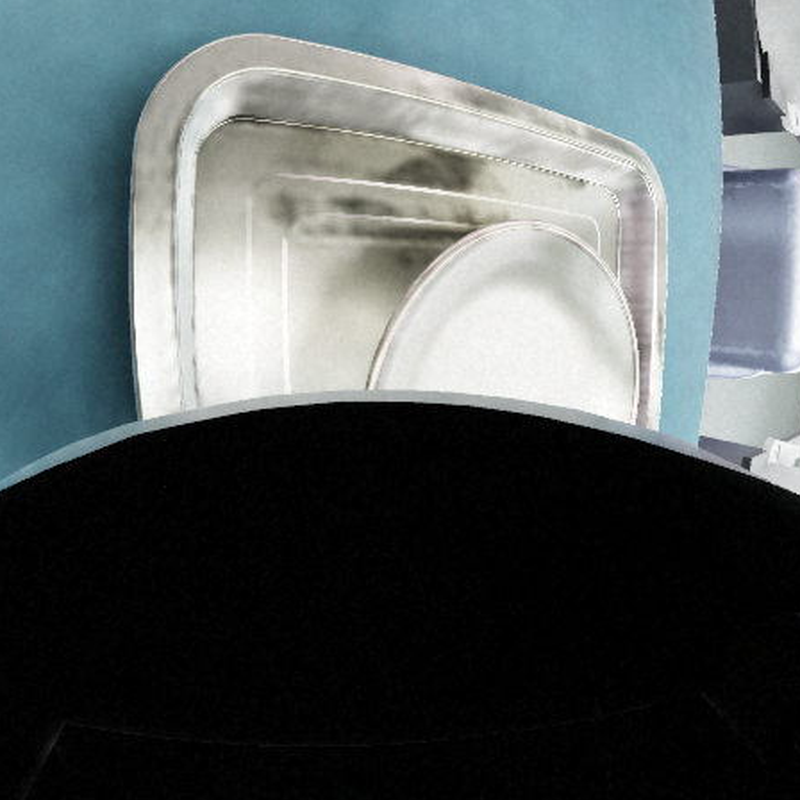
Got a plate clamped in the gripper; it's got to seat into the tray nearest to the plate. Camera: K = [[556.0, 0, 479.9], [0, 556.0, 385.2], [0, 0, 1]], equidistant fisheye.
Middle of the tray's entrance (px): [499, 335]
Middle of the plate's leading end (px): [505, 411]
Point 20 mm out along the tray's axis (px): [540, 339]
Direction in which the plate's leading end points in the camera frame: [-0.66, -0.15, 0.73]
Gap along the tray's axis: 4.2 mm
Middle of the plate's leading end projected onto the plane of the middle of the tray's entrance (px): [497, 409]
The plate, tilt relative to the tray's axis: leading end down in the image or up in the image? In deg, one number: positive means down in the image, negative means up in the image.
-1
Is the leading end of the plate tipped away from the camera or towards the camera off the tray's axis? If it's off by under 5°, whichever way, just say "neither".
neither
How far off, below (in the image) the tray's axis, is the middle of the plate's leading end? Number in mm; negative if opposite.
26.8
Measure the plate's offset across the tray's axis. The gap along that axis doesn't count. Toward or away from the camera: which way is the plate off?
Away from the camera
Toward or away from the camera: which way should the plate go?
Toward the camera
